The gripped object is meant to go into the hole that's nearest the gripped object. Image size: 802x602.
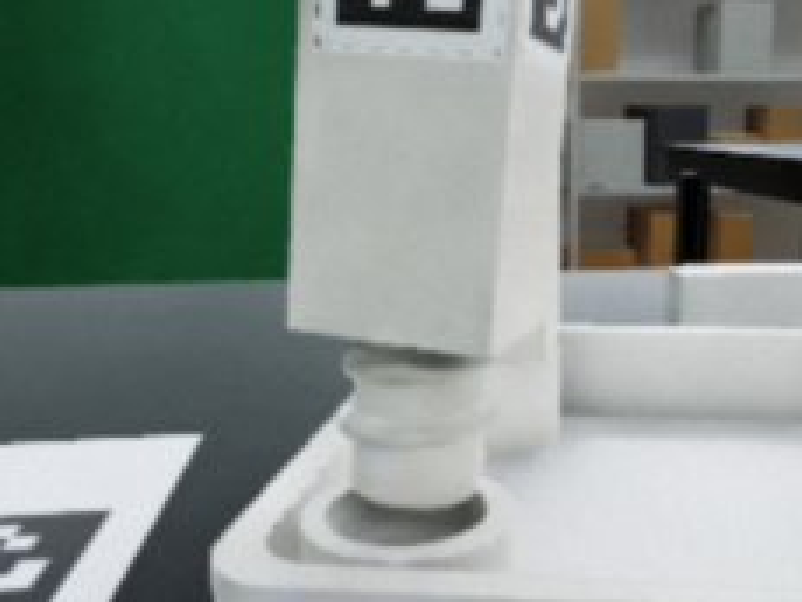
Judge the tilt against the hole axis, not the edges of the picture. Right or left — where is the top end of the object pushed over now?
It is pushed over to the right.
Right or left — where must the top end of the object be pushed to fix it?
It must be pushed to the left.
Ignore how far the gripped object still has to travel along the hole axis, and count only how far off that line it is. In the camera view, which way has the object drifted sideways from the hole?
To the right
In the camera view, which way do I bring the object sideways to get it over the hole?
To the left
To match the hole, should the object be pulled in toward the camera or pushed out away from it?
Pulled in
